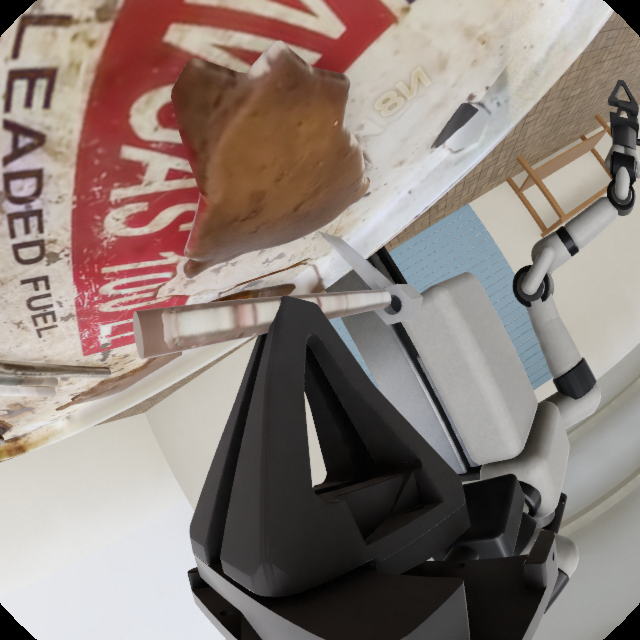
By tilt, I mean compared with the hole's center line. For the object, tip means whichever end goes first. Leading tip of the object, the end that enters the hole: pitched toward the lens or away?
Toward the lens

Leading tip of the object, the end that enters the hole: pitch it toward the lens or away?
Away

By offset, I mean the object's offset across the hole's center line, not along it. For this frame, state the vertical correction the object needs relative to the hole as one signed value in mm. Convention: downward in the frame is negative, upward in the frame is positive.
-3.6 mm

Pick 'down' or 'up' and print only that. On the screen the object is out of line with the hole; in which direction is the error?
up

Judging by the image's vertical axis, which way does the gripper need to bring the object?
Down

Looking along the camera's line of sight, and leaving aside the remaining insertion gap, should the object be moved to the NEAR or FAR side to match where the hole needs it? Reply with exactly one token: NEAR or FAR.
NEAR

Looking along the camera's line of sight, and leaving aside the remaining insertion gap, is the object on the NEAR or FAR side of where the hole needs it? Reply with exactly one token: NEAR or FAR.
FAR

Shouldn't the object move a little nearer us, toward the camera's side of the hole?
Yes
